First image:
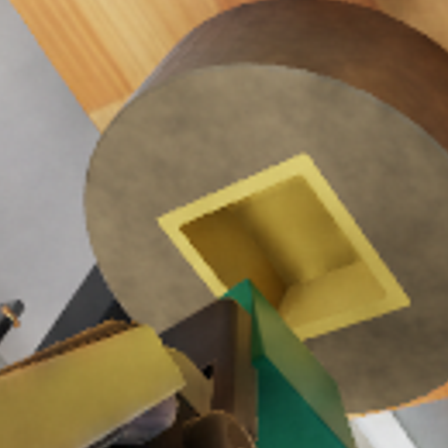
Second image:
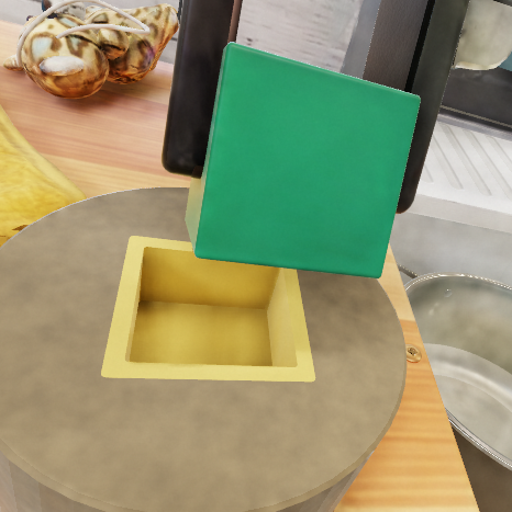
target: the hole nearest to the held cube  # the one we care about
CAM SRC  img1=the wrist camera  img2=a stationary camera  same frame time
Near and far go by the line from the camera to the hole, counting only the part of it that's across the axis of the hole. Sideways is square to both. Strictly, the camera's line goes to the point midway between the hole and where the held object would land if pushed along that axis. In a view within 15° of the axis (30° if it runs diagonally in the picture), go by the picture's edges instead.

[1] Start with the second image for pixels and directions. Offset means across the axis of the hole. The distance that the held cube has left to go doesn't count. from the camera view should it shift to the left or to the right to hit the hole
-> to the left
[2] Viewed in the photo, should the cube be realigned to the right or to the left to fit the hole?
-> Left
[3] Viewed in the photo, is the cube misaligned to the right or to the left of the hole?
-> Right
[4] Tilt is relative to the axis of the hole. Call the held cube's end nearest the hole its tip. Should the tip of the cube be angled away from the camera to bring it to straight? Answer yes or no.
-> yes
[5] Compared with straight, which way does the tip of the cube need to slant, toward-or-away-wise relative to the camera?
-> Away from the camera
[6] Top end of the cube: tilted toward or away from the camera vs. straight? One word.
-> away
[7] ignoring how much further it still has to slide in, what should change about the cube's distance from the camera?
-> make it farther
